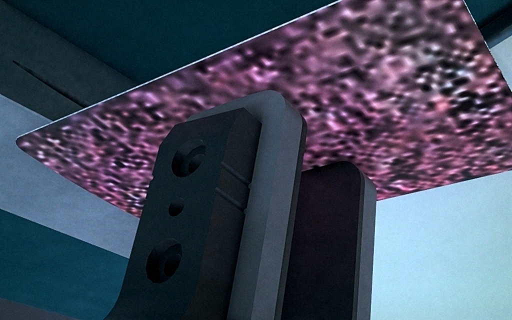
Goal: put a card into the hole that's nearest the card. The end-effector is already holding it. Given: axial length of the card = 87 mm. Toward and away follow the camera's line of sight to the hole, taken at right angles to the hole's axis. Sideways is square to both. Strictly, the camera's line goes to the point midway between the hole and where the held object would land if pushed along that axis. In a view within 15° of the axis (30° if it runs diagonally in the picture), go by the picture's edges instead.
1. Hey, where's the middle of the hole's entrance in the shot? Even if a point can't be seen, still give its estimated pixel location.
x=115, y=121
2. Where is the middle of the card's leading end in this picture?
x=114, y=201
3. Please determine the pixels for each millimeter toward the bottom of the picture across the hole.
4.0
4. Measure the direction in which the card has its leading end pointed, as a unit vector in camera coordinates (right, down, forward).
[-0.82, 0.24, 0.52]
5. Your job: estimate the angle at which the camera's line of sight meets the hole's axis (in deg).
48°
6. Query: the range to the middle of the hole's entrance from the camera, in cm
16.1 cm
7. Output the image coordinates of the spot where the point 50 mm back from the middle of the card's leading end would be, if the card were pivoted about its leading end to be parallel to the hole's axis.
x=283, y=106
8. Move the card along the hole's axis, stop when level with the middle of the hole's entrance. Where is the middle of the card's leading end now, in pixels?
x=104, y=207
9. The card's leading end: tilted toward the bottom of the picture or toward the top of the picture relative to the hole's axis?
up
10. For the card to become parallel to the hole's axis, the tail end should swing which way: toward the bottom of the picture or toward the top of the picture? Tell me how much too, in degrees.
up, 9°
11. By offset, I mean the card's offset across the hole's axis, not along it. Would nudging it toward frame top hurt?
No
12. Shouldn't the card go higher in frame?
Yes
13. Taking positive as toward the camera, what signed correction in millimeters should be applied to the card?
-18.9 mm
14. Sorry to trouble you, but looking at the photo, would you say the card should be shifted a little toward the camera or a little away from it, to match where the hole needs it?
away
